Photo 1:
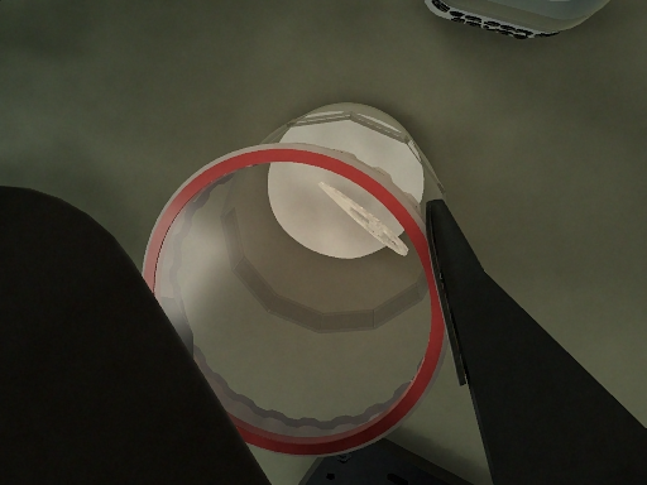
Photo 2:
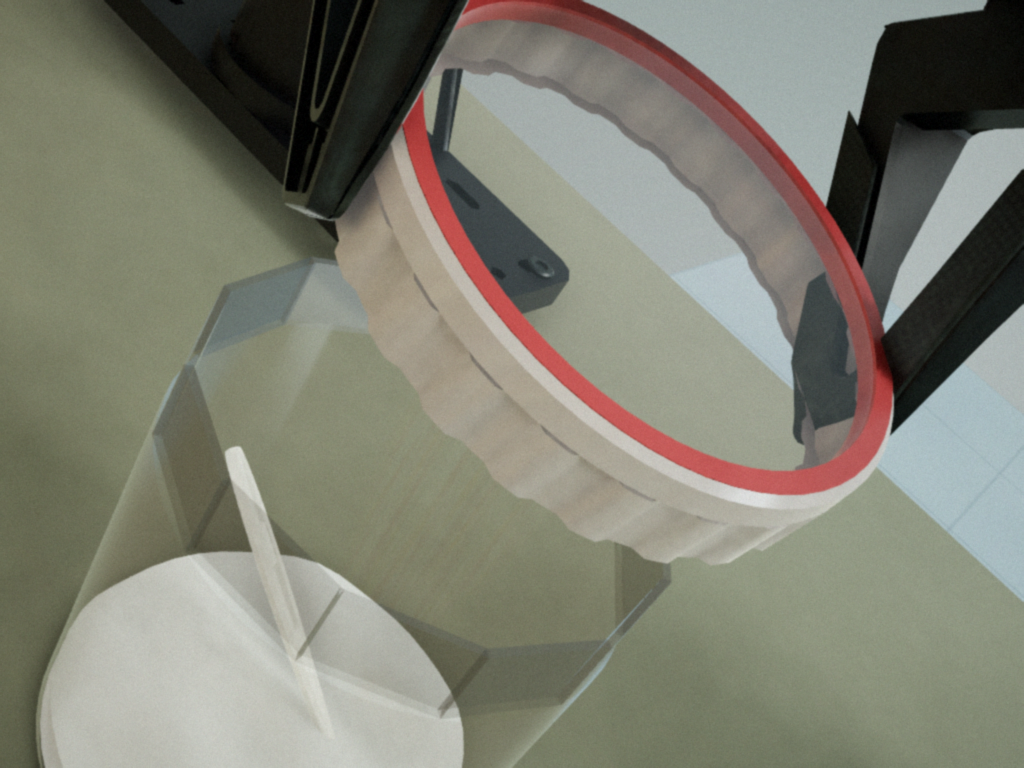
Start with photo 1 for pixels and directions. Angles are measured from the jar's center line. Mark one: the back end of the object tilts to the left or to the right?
left
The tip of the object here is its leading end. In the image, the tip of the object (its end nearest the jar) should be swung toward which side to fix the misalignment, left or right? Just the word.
left
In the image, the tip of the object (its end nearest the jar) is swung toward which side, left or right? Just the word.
right
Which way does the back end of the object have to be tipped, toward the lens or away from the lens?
Away from the lens
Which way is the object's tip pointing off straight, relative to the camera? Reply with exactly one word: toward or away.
away
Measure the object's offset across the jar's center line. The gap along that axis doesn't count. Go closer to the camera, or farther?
Closer.
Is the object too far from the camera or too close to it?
Too far from the camera, by 10.9 mm.
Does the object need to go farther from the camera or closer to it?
Closer to the camera, by 10.9 mm.
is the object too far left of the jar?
yes
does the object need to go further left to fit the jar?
no
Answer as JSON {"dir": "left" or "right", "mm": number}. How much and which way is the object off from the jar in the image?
{"dir": "left", "mm": 4.6}
